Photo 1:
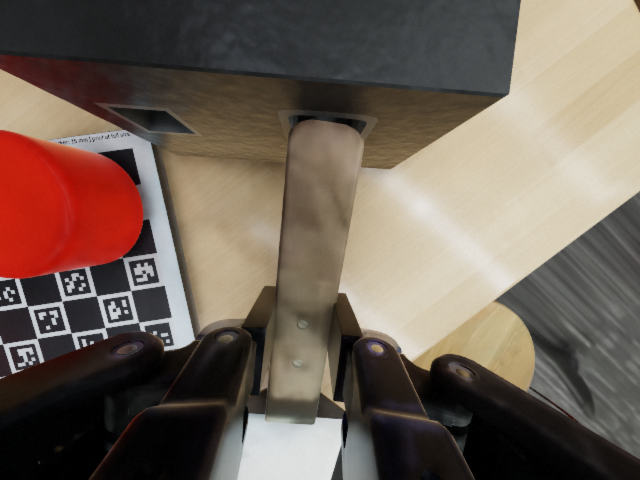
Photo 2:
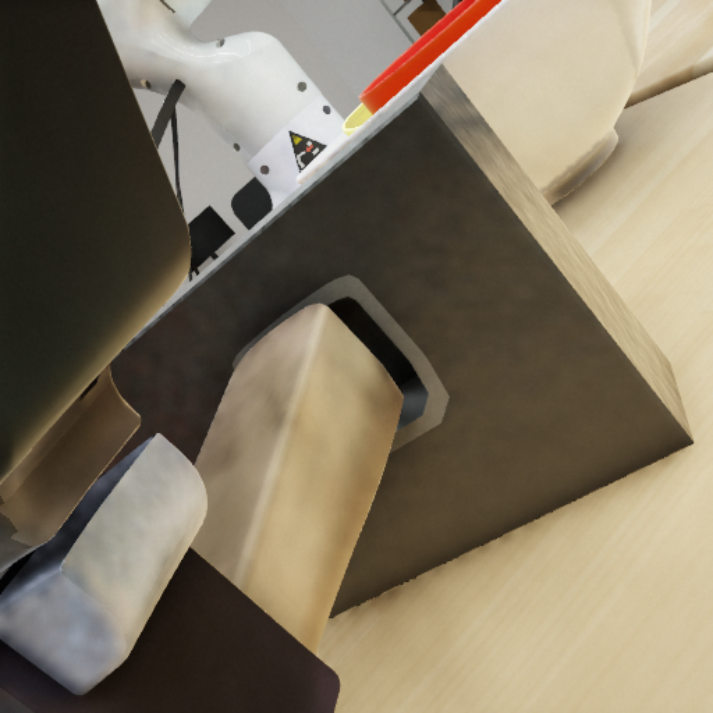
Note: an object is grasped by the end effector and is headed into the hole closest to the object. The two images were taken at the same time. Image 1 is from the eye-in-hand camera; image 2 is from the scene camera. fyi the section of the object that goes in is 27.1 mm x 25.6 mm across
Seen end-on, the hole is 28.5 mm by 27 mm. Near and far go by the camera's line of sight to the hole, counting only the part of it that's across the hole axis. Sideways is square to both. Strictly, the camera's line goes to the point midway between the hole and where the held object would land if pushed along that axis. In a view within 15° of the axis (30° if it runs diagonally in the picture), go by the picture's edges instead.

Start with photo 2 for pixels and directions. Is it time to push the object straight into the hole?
No. Tilt the object's tail end 4° towards the camera, pivoting on its leading end. Move the object 3.4 mm right and 1.8 mm away from the camera. Then push it straight in.
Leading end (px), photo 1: x=326, y=134
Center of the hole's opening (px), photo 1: x=325, y=134
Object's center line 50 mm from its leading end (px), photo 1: x=310, y=262
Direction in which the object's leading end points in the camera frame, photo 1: [0.12, -0.99, -0.10]
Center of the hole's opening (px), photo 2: x=343, y=382
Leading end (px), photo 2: x=329, y=371
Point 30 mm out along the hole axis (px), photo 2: x=301, y=478
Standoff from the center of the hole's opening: 1.4 mm
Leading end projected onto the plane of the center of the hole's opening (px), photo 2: x=331, y=368
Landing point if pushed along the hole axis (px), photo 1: x=326, y=130

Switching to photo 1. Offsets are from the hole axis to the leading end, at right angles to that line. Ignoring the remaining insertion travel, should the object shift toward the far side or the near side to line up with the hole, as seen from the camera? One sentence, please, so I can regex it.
It should shift toward the far side.

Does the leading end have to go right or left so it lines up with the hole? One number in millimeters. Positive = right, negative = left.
-0.3

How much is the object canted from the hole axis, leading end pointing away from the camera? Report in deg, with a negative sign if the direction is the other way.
0
